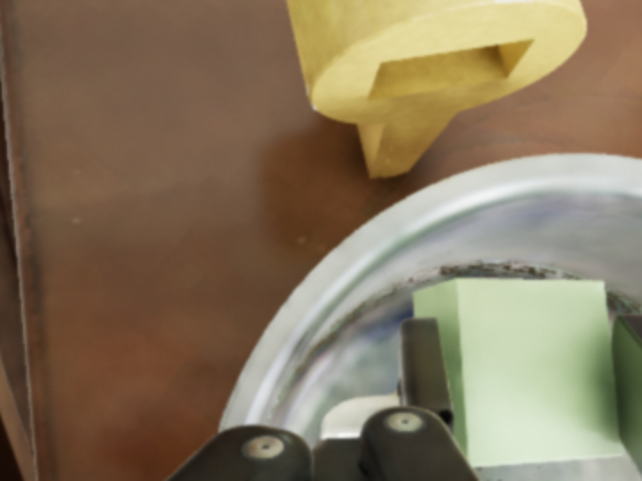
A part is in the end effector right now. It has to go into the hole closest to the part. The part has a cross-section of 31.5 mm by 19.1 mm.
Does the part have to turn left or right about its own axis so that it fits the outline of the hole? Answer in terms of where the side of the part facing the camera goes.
left
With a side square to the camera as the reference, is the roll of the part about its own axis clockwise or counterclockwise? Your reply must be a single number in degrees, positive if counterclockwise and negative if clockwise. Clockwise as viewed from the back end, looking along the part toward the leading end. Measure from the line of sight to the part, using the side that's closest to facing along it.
-31
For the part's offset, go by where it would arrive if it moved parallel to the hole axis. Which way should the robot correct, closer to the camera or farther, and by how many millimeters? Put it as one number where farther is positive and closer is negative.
+2.7 mm
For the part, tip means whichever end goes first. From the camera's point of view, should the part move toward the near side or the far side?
Toward the far side.
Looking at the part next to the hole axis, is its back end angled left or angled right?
left
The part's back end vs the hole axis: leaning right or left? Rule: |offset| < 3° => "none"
left
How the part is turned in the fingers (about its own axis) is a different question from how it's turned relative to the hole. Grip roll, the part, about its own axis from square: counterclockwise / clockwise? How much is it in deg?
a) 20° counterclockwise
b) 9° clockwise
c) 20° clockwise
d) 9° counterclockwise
c
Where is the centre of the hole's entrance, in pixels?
(448, 70)
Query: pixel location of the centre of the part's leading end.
(507, 286)
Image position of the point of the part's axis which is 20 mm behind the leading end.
(515, 394)
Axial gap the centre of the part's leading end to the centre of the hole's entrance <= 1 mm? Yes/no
no
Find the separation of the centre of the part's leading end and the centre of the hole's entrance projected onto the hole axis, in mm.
46.6
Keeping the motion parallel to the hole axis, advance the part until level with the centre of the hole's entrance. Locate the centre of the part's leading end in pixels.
(446, 66)
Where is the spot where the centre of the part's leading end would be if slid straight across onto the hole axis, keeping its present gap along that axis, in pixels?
(507, 288)
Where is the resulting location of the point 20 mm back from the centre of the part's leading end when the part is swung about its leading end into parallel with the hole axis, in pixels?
(535, 391)
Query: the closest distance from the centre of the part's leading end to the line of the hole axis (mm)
2.7
